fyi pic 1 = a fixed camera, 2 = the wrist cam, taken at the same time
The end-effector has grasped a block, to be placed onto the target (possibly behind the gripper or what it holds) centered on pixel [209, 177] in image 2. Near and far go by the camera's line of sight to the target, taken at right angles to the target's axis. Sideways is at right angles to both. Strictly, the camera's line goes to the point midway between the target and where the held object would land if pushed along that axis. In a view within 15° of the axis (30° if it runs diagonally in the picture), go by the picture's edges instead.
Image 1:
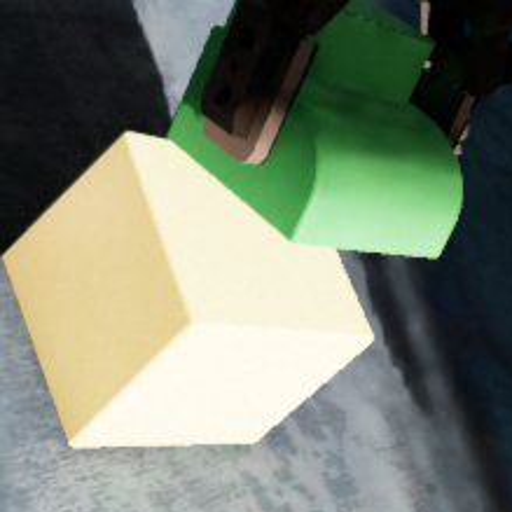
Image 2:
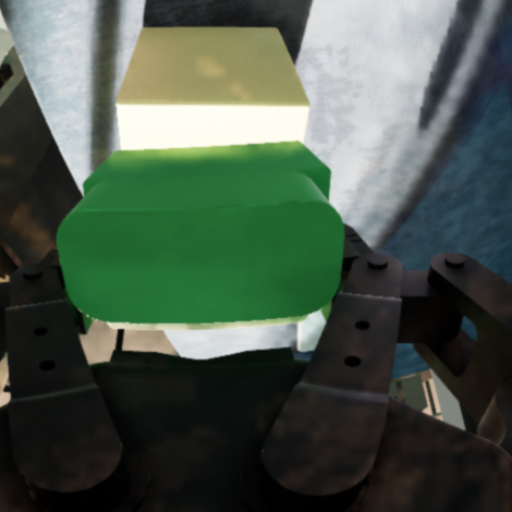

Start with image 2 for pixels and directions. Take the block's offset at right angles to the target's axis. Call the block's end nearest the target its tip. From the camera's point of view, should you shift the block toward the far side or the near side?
The near side
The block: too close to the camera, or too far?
Too far
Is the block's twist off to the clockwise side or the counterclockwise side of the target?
counterclockwise
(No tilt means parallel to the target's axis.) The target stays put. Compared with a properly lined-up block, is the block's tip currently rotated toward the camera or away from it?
The tip is rotated 25° away from the camera.
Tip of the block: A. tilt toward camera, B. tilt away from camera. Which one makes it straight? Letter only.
A
